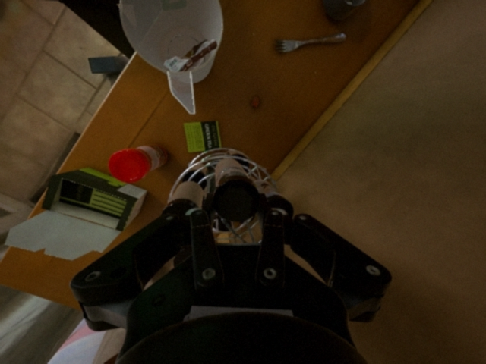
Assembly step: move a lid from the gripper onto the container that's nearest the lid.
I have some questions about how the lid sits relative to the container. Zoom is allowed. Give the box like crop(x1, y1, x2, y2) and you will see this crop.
crop(180, 150, 280, 250)
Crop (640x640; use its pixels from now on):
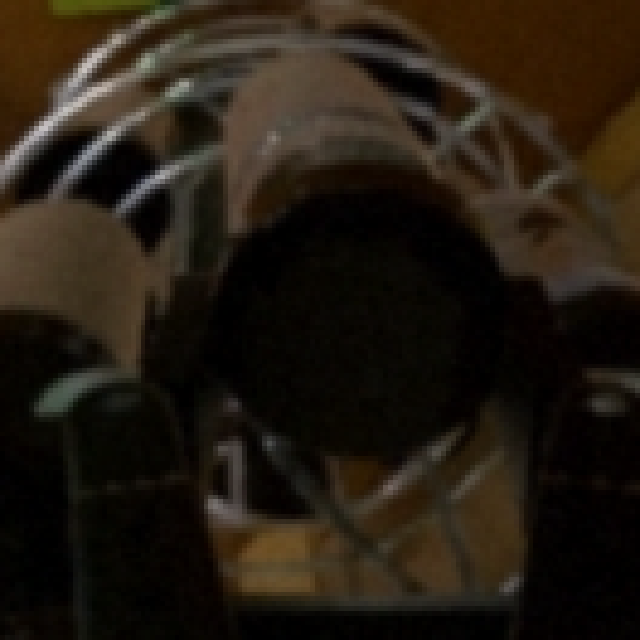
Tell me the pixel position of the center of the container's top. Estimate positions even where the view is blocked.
(340, 217)
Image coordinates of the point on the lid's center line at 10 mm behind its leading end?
(363, 326)
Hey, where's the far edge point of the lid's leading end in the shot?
(404, 411)
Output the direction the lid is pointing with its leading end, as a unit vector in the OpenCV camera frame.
[-0.04, -0.38, 0.92]
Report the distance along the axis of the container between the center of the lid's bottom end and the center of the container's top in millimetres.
Unclear from this far: roughly 40 to 63 mm. A closer look would settle it.
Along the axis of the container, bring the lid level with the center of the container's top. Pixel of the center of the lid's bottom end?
(331, 207)
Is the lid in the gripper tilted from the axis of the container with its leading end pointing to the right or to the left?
Right
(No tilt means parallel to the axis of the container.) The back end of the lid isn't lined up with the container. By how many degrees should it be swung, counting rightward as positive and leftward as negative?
+8°
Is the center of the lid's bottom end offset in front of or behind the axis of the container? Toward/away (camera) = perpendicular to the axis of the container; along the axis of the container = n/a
In front
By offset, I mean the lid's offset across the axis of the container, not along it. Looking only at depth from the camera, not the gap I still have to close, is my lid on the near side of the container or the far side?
It's on the near side.
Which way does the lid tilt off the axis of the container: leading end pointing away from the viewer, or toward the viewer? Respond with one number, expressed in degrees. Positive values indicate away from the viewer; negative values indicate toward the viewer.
-3
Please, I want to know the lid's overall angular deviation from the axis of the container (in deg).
9 degrees
